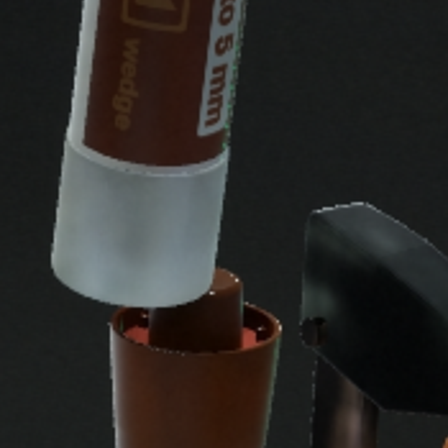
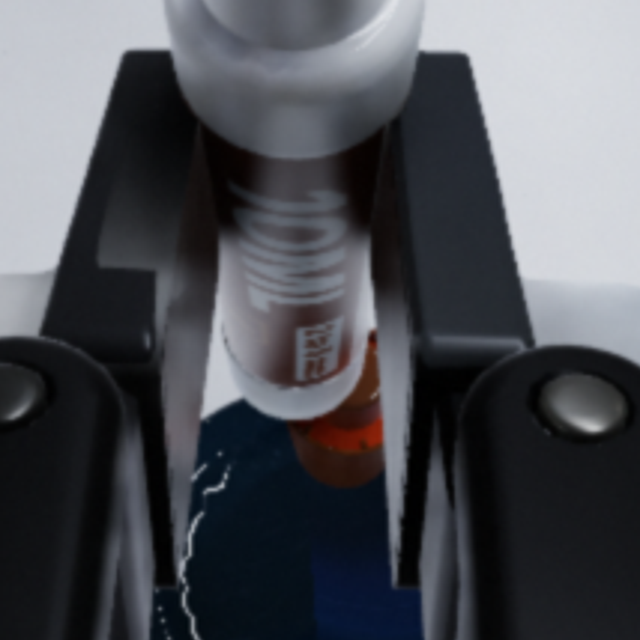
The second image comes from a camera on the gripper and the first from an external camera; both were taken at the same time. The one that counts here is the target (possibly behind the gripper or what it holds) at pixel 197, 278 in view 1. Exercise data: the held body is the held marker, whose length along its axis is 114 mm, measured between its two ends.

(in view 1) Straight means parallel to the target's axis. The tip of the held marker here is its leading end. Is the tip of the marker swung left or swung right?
It's swung left.

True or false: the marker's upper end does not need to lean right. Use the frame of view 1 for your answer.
true

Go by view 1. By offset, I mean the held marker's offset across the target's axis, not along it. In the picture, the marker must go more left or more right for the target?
More right

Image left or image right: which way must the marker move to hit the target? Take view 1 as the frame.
Image right

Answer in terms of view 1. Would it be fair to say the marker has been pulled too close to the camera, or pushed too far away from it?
pulled

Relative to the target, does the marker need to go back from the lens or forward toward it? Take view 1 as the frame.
Back from the lens, 3 mm.

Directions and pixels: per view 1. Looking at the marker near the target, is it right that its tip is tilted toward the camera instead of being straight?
No

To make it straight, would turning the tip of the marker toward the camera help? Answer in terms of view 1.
Yes
